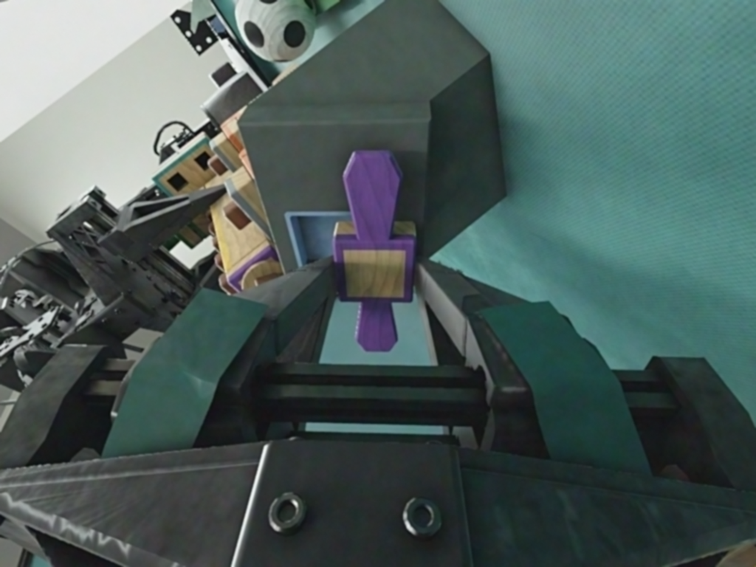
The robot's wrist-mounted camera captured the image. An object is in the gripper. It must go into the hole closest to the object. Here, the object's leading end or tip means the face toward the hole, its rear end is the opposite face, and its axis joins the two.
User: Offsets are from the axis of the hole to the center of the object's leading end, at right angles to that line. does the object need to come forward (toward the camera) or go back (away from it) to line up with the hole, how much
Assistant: back, 4.0 mm
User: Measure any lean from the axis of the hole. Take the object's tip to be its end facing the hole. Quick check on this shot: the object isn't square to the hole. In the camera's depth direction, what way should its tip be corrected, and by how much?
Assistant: Toward the camera, 8°
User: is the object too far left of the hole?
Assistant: no
